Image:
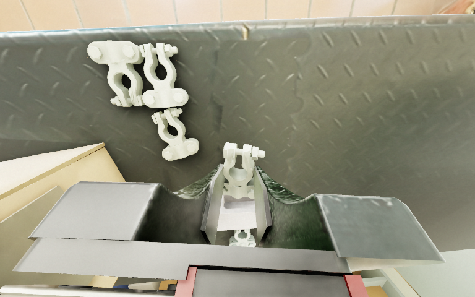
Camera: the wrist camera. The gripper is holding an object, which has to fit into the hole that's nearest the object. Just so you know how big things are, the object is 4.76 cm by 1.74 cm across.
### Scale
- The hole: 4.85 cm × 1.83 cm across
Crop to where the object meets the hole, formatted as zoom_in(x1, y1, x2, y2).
zoom_in(190, 140, 290, 240)
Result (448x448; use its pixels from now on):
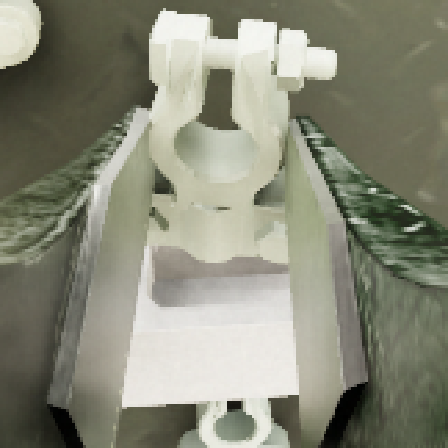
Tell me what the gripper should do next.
Twist the object 12° counterclockwise, as seen from its tail end. Move the object 7.4 mm right and 0.8 mm farther from the camera. Then slide it straight in.
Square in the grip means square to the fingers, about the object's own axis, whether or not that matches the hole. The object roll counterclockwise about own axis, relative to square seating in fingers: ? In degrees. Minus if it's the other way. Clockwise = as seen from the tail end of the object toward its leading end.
-6
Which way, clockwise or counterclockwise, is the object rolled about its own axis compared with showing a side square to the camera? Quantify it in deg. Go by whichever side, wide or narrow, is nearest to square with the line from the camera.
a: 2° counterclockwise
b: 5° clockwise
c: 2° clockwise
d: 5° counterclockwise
b
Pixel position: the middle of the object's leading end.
[213, 234]
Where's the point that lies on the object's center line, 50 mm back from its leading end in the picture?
[220, 76]
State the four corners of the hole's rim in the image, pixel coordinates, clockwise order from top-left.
[146, 244], [329, 234], [344, 297], [146, 308]
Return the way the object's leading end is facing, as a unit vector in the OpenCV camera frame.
[-0.03, 0.79, 0.62]
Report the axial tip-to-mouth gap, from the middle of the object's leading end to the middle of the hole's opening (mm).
15.5 mm
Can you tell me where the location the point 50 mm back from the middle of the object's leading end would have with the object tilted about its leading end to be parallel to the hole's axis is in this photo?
[216, 78]
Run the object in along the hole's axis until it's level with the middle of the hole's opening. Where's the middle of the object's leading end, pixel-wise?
[212, 270]
